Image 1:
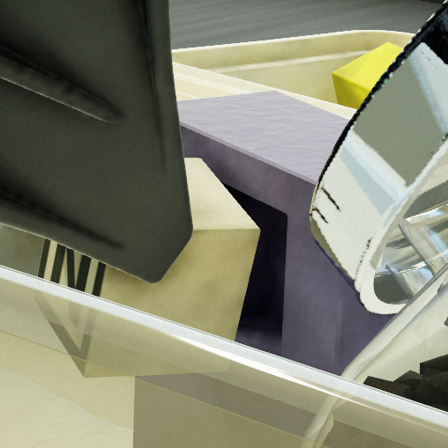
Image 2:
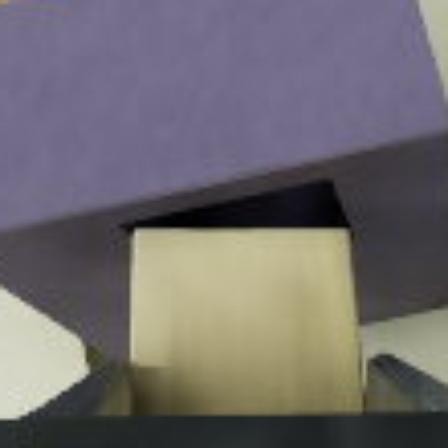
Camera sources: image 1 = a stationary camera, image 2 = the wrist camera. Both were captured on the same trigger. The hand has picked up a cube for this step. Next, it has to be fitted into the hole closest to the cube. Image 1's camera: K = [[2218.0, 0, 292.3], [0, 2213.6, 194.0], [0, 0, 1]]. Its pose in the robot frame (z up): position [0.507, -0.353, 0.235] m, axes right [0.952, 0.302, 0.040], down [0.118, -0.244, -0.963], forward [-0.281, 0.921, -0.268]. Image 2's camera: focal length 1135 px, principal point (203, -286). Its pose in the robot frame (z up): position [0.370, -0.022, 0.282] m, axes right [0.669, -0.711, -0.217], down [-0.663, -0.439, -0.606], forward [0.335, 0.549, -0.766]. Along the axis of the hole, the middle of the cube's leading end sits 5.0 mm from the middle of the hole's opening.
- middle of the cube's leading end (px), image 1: (214, 263)
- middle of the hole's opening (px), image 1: (240, 271)
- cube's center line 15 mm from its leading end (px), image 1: (142, 264)
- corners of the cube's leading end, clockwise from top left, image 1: (201, 157), (262, 228), (228, 372), (170, 296)
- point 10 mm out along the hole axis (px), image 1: (195, 279)
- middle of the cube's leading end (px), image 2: (239, 266)
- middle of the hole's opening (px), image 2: (244, 231)
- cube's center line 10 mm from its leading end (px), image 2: (241, 343)
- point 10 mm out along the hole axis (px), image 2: (256, 305)
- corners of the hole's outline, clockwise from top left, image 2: (118, 224), (330, 177), (354, 237), (170, 277)
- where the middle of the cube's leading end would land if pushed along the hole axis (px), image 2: (233, 229)
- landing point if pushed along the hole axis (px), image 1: (237, 260)
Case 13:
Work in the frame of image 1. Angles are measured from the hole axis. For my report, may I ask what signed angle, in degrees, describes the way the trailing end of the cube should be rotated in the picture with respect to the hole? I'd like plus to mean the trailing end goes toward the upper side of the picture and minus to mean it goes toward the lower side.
-7.4°
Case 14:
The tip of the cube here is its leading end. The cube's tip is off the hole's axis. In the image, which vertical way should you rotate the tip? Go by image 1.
Up
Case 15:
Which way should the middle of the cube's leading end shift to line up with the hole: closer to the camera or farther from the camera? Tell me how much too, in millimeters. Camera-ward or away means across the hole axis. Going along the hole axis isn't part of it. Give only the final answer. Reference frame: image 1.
0.5 mm closer
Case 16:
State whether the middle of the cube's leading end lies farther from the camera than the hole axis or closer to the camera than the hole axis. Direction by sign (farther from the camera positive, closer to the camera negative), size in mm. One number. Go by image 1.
0.5
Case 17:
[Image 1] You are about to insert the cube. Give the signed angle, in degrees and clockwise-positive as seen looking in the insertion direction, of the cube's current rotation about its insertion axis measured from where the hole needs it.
+12.2°
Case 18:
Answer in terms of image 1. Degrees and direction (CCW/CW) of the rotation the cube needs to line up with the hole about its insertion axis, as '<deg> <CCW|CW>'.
12.2 CCW
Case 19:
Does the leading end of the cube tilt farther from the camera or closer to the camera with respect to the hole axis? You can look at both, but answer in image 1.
closer
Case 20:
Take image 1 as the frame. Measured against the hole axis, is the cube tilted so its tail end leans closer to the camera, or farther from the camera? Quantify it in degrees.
5.0° farther
